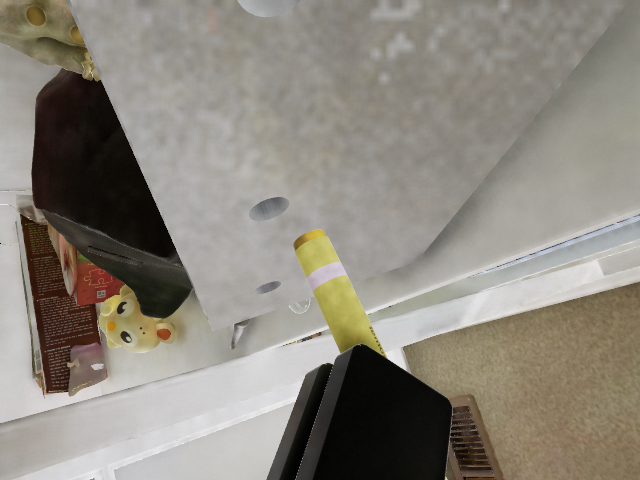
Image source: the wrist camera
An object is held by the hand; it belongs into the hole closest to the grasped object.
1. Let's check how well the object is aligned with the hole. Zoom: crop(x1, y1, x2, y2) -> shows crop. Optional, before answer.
crop(190, 140, 410, 360)
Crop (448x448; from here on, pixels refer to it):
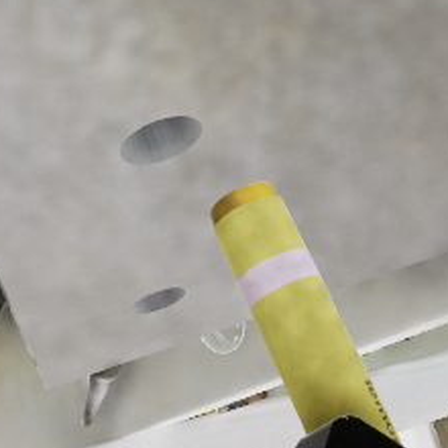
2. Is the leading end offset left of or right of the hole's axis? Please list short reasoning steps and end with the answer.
Leading end at (240, 198), hole at (161, 141)
Gap along the axis ≈ 9.5 mm
Pushed straight in, it lands at (209, 122)
Its miss has a component of 51.2 px right
Scale that way ≈ 9.35 px/mm
Offset = 51.2 / 9.35 = 5.5 mm
Answer: Right
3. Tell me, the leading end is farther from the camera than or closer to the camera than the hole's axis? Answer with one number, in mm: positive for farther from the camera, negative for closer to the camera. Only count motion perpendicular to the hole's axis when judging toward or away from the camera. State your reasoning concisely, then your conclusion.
Leading end at (240, 198), hole at (161, 141)
Gap along the axis ≈ 9.5 mm
Pushed straight in, it lands at (209, 122)
Its miss has a component of 0.0 px closer to the camera
Scale that way ≈ 4.2 px/mm
Offset = 0.0 / 4.2 = 0.0 mm
Answer: 0.0
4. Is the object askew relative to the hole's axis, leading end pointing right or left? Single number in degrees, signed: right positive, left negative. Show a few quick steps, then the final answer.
Leading end at (240, 198)
20 mm back along its center line: (323, 375)
If it were straight, that would be at (313, 378)
The difference has a component of 10.7 px right
At about 10.38 px/mm, that's 10.7 / 10.38 = 1.0 mm
Its tail end leans asin(1.0 / 20) = 3° that way, so its leading end points left
Answer: -3
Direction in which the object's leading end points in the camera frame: [-0.41, -0.85, 0.32]
